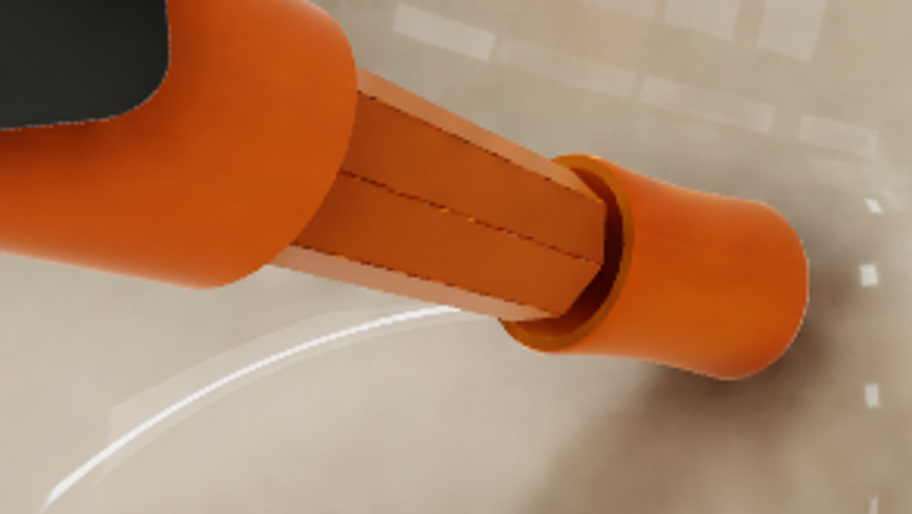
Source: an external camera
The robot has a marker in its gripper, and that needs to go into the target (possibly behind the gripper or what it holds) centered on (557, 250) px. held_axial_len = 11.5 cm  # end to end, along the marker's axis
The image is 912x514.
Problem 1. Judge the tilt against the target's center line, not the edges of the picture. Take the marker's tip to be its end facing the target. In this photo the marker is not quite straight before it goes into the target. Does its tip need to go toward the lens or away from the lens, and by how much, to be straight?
Toward the lens, 6°

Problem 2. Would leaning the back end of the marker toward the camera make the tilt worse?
Yes

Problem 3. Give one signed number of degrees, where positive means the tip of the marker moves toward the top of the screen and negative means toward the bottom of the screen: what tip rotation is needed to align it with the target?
5
